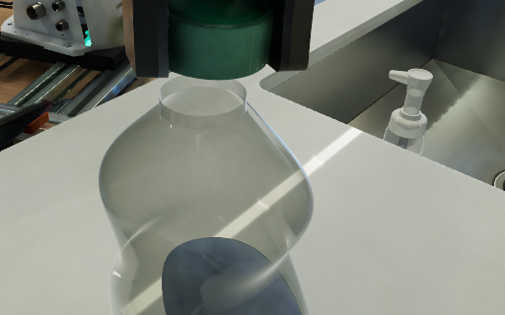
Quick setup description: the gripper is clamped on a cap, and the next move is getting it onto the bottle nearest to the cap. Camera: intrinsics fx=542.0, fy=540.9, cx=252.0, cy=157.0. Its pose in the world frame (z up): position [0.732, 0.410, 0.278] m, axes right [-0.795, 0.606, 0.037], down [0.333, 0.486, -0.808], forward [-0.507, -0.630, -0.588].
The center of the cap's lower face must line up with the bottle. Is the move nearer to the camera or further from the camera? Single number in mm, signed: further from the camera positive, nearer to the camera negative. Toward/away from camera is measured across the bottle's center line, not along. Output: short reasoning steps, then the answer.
Bottom at (208, 51), bottle at (203, 106)
Gap along the axis ≈ 17.4 mm
Pushed straight on, it lands at (209, 111)
Its miss has a component of 4.9 px nearer to the camera
Scale that way ≈ 1.93 px/mm
Offset = 4.9 / 1.93 = 2.5 mm
Answer: +2.5
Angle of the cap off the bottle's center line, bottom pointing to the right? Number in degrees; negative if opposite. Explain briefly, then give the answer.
Bottom at (208, 51)
10 mm back along its center line: (211, 12)
If it were straight, that would be at (208, 12)
The difference has a component of 3.3 px to the right
At about 4.24 px/mm, that's 3.3 / 4.24 = 0.8 mm
Its top leans asin(0.8 / 10) = 5° that way, so its bottom points to the left
Answer: -5
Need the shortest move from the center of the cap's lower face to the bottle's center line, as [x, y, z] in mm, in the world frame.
[0.1, -3.0, 0.0]
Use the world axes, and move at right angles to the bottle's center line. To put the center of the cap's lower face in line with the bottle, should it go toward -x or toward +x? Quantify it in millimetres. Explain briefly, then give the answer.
Move to the right ≈ -1.7 mm, along [-0.84, 0.54, 0.00]
Move further from the camera ≈ 2.5 mm, along [-0.54, -0.84, 0.00]
x: -1.7 × -0.84 + 2.5 × -0.54 = 0.1 mm
Answer: +x, 0.1 mm
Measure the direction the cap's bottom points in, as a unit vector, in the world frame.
[0.06, -0.05, -1.00]
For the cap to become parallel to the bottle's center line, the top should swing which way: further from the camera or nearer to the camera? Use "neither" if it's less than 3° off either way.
neither
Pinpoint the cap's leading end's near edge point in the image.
(209, 80)
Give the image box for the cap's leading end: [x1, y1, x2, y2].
[147, 26, 268, 80]
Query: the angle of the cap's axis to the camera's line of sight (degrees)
64°
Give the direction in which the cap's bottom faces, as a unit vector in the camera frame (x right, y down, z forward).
[-0.11, 0.80, 0.59]
